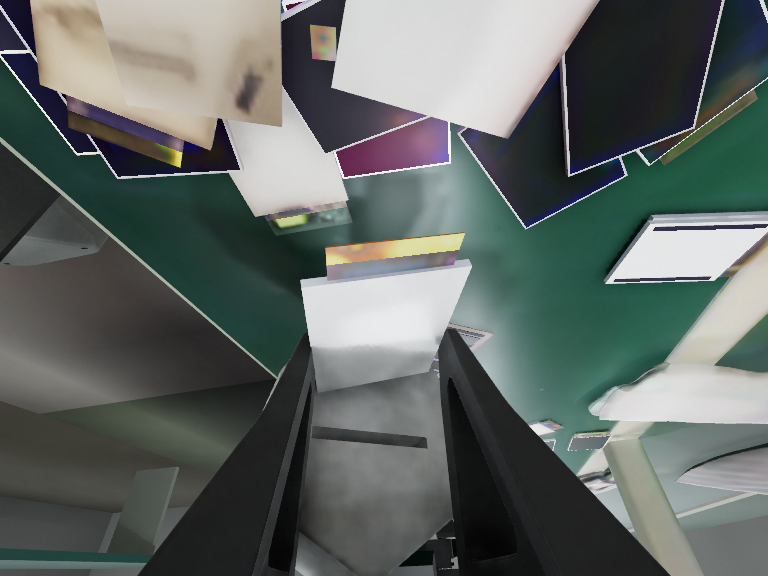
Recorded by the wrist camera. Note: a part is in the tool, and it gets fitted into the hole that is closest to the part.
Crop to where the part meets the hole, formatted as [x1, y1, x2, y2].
[150, 150, 570, 570]
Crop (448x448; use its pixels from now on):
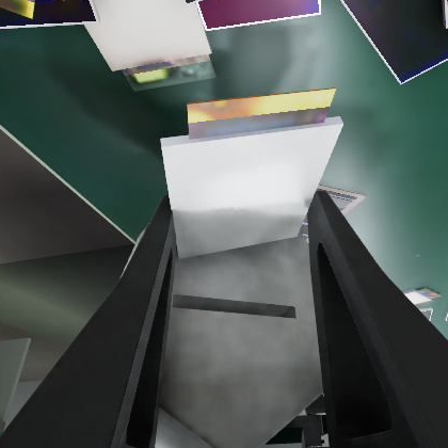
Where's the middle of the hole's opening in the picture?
(237, 306)
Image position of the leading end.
(239, 244)
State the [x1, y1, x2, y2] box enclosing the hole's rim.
[172, 294, 296, 318]
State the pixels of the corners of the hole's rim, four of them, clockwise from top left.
(173, 294), (294, 306), (296, 318), (172, 307)
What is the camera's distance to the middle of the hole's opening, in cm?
14.2 cm
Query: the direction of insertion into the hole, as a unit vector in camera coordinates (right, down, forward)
[-0.39, 0.59, 0.71]
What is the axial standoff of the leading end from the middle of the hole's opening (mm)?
7 mm
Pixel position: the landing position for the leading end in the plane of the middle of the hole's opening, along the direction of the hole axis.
(232, 251)
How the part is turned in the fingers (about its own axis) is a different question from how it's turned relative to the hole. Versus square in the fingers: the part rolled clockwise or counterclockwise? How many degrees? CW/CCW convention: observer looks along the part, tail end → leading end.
Counterclockwise, 11.5°
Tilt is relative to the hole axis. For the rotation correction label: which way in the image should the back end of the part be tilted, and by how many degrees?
Right, 18.0°
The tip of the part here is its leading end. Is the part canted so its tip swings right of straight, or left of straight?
Right
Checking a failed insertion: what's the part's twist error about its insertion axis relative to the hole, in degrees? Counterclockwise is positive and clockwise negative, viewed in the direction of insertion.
11.8°
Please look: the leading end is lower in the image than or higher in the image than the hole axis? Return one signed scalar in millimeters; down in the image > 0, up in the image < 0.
-20
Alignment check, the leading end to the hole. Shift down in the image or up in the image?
Down
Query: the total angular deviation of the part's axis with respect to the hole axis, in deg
18.0°
